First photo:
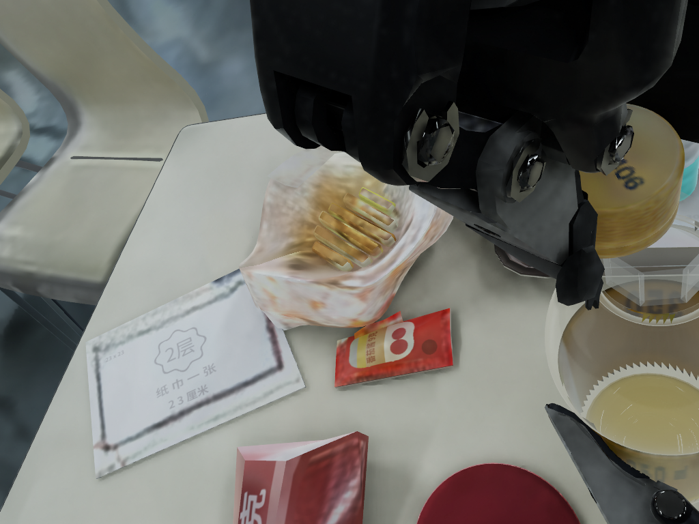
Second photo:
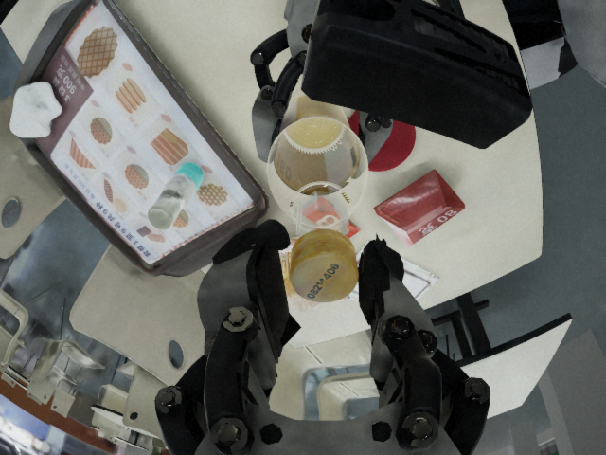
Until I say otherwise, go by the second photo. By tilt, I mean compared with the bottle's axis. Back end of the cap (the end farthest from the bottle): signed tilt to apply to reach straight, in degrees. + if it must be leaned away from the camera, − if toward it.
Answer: 3°
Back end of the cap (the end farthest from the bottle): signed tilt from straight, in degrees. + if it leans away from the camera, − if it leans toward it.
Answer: -3°
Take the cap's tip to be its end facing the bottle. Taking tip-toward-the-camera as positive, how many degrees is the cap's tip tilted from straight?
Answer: -3 degrees
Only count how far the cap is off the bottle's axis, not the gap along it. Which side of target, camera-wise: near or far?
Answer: Far.
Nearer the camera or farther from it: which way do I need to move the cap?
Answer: Nearer the camera.
